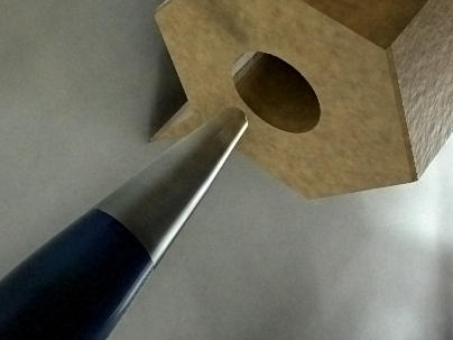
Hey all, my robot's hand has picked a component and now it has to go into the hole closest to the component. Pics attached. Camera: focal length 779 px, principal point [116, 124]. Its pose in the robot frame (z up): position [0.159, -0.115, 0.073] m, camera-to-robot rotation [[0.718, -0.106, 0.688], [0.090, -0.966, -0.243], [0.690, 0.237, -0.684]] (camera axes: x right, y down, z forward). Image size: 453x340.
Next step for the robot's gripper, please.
Move the component 1.2 mm to the right and 1.1 mm further from the camera. Then push it straight in.
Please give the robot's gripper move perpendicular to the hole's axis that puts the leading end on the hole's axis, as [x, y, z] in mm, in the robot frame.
[0.9, -1.4, 0.1]
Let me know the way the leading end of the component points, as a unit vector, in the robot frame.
[0.82, 0.57, 0.04]
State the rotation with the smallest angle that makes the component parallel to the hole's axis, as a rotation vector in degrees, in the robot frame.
[-1, 2, 0]
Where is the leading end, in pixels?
[239, 115]
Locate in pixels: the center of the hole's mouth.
[274, 93]
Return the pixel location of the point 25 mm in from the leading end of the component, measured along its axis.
[73, 286]
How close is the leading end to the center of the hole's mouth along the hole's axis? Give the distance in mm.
5.8 mm
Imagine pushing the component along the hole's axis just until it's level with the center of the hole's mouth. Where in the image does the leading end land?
[270, 81]
